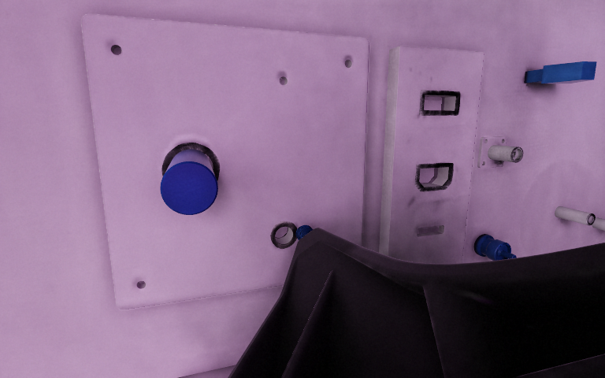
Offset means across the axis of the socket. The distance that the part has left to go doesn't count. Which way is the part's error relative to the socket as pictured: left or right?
Right

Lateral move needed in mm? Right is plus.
-8.9 mm

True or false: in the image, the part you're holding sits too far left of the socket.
False

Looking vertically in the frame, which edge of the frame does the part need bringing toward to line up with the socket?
The bottom edge
